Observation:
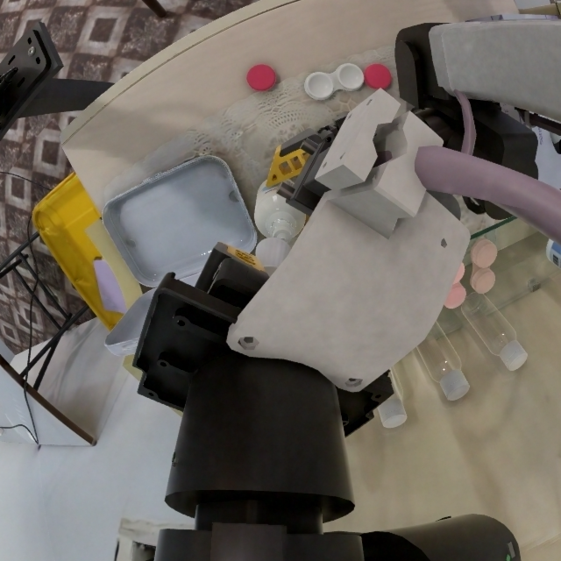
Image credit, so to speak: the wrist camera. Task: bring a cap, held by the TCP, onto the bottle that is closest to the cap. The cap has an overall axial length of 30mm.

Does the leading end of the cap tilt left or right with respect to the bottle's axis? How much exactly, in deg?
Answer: 5° right
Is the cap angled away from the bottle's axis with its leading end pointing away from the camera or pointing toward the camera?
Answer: toward
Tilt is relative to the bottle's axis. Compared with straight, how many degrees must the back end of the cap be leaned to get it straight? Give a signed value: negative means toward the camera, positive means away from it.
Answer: -6°
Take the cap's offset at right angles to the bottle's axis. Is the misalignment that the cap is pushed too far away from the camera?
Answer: Yes
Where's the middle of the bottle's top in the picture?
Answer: [282, 241]
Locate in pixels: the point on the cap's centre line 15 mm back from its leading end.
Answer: [271, 264]
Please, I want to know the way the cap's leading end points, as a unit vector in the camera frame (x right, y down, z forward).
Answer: [0.06, -0.62, 0.78]
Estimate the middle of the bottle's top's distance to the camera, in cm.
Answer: 20.4 cm
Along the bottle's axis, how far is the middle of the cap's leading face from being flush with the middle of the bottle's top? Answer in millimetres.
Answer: 5.3 mm
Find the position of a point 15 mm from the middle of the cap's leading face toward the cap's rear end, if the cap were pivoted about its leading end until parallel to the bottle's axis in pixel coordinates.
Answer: [273, 262]
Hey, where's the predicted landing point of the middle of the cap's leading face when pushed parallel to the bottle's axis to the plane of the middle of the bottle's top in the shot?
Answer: [273, 248]
